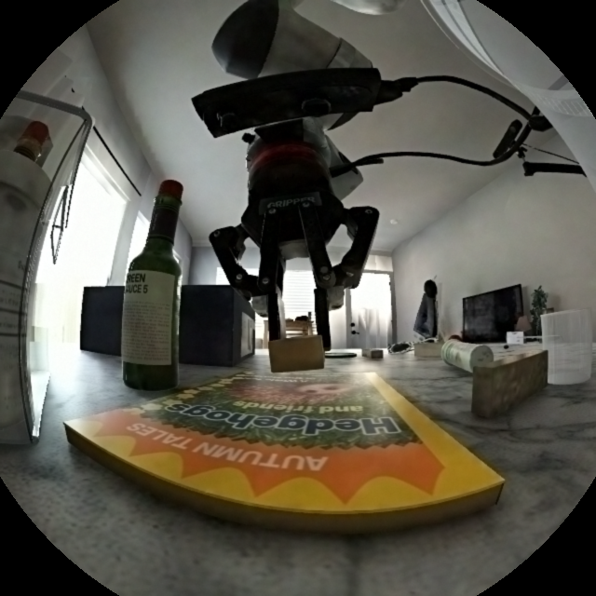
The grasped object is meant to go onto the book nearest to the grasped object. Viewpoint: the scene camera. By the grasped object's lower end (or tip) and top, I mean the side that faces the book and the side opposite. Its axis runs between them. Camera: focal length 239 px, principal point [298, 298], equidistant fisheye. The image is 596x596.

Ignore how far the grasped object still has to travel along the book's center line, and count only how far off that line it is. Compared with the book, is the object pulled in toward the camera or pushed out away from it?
Pushed out
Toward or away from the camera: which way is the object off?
Away from the camera
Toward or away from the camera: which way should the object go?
Toward the camera
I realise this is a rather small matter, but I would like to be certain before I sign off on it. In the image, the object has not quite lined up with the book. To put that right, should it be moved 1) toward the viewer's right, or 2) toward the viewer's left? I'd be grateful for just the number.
2
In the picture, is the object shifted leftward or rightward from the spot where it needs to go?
It's shifted rightward.
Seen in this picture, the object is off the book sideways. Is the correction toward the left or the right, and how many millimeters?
Toward the left, 7.8 mm
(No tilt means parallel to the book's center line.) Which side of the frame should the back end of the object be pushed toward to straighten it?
Right
